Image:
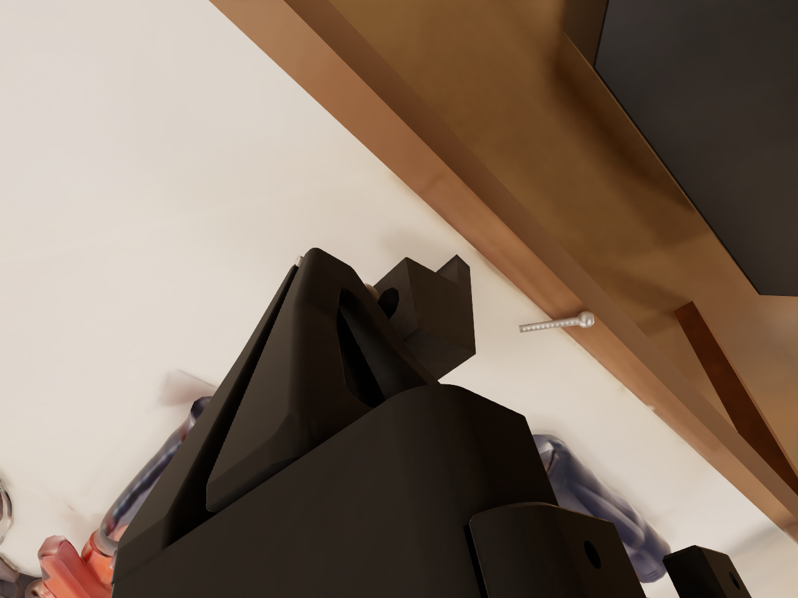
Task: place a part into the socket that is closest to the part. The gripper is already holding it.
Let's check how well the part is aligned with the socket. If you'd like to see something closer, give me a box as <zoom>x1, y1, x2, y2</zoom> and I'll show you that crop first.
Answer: <zoom>330, 260, 430, 360</zoom>
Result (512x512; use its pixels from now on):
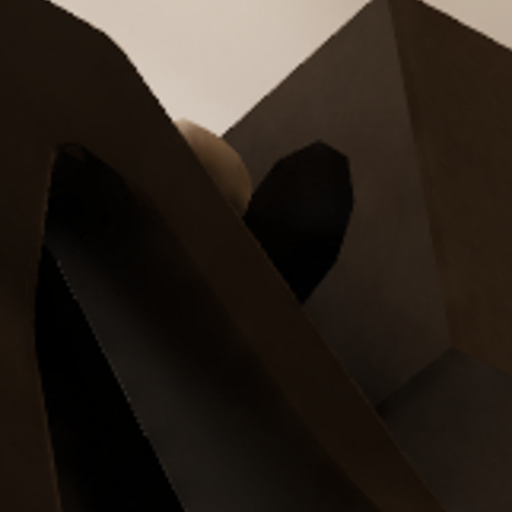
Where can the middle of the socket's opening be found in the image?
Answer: [288, 233]
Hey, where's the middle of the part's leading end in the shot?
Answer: [230, 203]
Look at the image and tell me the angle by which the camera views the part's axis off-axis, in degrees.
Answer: 59°
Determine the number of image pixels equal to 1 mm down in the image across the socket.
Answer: 17.9
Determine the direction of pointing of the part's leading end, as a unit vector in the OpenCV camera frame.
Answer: [0.75, 0.38, 0.55]
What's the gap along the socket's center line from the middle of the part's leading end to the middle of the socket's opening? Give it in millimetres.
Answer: 2.5 mm
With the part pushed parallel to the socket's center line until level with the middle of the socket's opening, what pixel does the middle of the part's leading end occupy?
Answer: [264, 219]
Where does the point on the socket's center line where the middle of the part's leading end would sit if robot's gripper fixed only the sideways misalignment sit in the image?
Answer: [253, 217]
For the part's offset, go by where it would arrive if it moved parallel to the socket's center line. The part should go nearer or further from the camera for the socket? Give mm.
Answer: Nearer, 2.9 mm.
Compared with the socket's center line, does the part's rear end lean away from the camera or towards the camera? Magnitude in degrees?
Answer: Away, 1°
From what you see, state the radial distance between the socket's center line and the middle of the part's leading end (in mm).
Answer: 2.9 mm
